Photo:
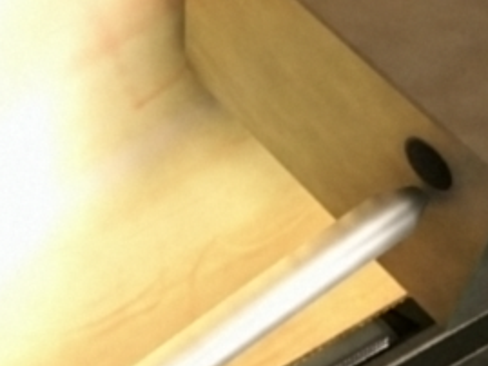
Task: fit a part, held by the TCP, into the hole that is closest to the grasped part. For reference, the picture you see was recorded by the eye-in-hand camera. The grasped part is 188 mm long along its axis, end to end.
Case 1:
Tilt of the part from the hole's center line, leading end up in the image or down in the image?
Up
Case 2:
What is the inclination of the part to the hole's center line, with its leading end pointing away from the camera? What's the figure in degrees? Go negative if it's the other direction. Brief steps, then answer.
If it were straight, the part would be seen about 67° from end-on
It's seen about 60° from end-on
Its tail end leans 67 - 60 = 7° toward the camera, so its leading end points away from the camera
Final answer: +7
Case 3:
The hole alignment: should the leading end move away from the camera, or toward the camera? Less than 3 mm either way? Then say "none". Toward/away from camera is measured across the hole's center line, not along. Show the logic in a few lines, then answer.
Leading end at [418, 195], hole at [429, 165]
Gap along the axis ≈ 0.4 mm
Pushed straight in, it lands at [421, 193]
Its miss has a component of 24.2 px away from the camera
Scale that way ≈ 3.78 px/mm
Offset = 24.2 / 3.78 = 6.4 mm
Final answer: Toward
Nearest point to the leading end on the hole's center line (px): [426, 167]
